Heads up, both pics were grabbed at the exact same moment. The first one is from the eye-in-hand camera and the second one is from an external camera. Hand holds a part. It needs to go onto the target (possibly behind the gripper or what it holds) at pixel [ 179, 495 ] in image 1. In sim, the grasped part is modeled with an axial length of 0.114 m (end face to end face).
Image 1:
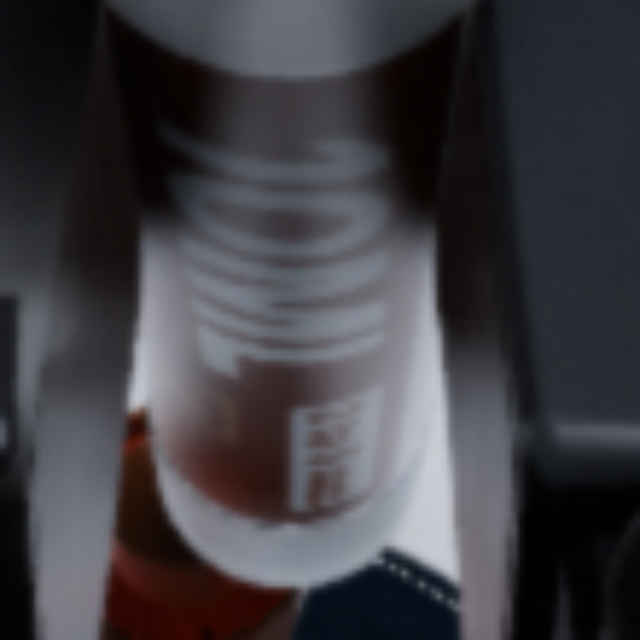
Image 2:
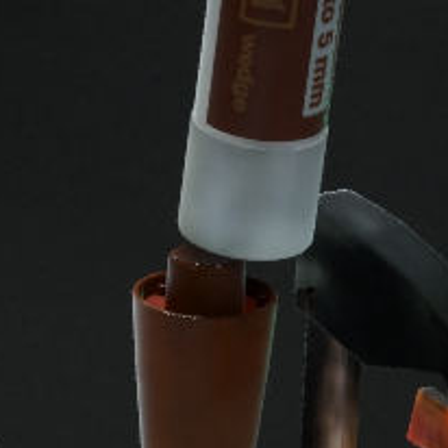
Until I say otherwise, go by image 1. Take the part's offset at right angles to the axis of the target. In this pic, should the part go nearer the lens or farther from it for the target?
Nearer
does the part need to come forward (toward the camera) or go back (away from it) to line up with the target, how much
forward, 1.7 mm
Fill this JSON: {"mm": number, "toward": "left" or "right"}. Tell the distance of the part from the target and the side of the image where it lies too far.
{"mm": 7.5, "toward": "right"}
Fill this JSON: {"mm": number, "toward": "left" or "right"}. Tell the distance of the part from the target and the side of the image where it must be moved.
{"mm": 7.5, "toward": "left"}
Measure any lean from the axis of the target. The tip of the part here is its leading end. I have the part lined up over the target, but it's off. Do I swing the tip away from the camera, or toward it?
Toward the camera.
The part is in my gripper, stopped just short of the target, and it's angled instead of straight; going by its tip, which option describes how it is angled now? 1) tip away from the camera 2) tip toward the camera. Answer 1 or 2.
1
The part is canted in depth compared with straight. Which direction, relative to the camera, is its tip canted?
Away from the camera
